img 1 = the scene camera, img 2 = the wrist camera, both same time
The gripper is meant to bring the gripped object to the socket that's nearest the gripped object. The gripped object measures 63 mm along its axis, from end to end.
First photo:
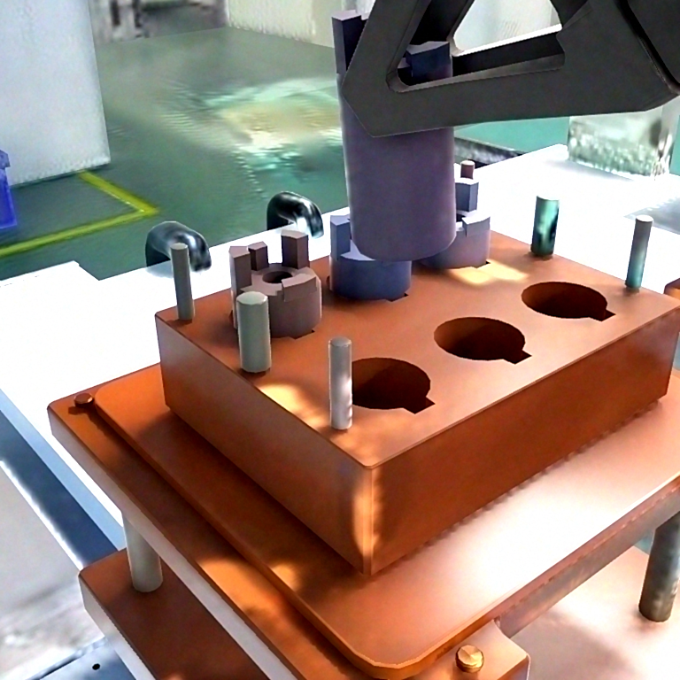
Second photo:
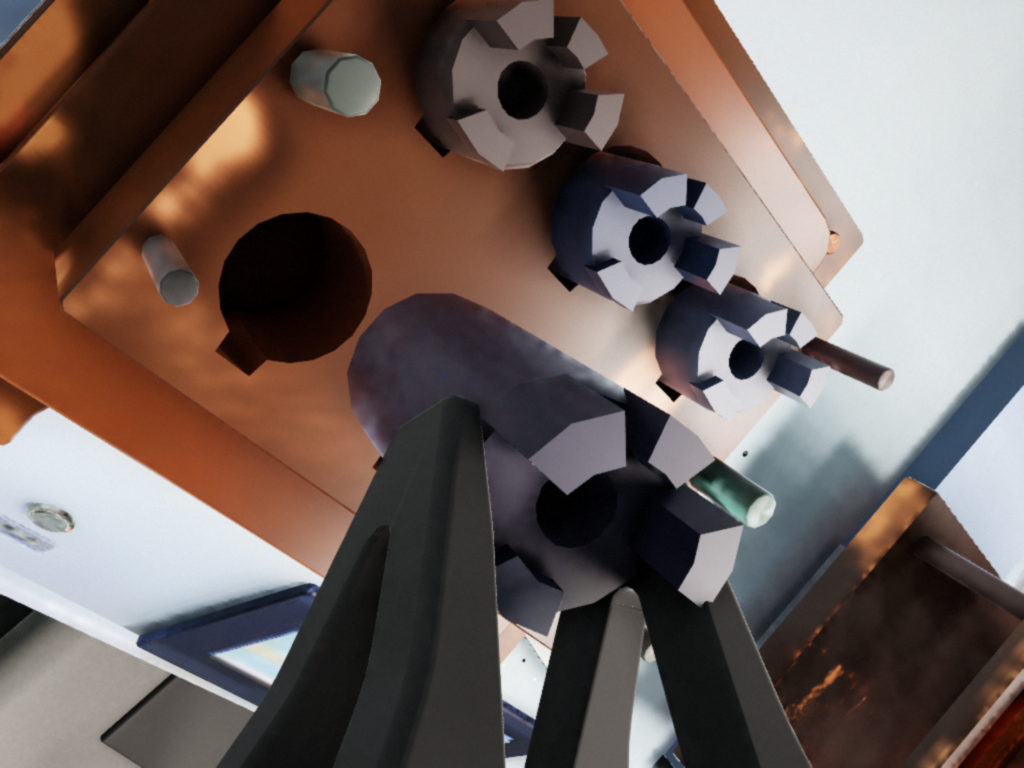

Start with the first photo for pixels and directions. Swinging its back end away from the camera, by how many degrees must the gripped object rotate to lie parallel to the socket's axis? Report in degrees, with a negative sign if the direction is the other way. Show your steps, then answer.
If it were straight, the gripped object would be seen about 68° from end-on
It's seen about 64° from end-on
Its back end leans 68 - 64 = 4° nearer to the camera, so its leading end points further from the camera
Final answer: 4

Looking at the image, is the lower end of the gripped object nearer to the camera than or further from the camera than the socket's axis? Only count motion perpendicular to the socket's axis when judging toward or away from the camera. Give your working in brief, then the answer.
The first photo: leading end at (403, 239), socket at (386, 384)
The second photo: leading end at (434, 378), socket at (291, 297)
Let g be the gap along the axis, d the offset away from the first photo's camera, and s the offset to the right in the first photo
s ≈ 4.2 mm
In the first photo it looks 41.1 mm out along the axis: 0.85 g + 0.53 d - 0.01 s = 41.1
In the second photo it looks 8.3 mm across the axis (right is positive): 0.82 d - 0.57 s = 8.3
Solving: g = 40.3 mm, d = 13.0 mm
Final answer: Further

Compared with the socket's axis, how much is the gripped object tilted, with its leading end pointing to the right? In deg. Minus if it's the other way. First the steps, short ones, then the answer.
Leading end at (403, 239)
20 mm back along its center line: (399, 172)
If it were straight, that would be at (405, 170)
The difference has a component of 5.7 px to the left
At about 3.71 px/mm, that's 5.7 / 3.71 = 1.5 mm
Its back end leans asin(1.5 / 20) = 4° that way, so its leading end points to the right
Final answer: 4
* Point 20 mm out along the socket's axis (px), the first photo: (387, 324)
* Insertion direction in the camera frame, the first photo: [0.01, 0.87, 0.49]
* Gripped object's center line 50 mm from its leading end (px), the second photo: (567, 498)
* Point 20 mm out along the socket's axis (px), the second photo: (318, 328)
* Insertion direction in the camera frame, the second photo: [-0.43, -0.34, 0.84]
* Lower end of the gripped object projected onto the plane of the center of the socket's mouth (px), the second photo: (359, 309)
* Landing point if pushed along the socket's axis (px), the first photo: (400, 362)

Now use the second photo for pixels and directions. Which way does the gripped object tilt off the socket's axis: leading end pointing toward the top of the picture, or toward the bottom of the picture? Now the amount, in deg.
Down, 4 degrees

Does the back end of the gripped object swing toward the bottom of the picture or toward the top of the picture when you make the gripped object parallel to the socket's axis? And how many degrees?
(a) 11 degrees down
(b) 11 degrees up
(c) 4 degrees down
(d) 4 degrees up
c
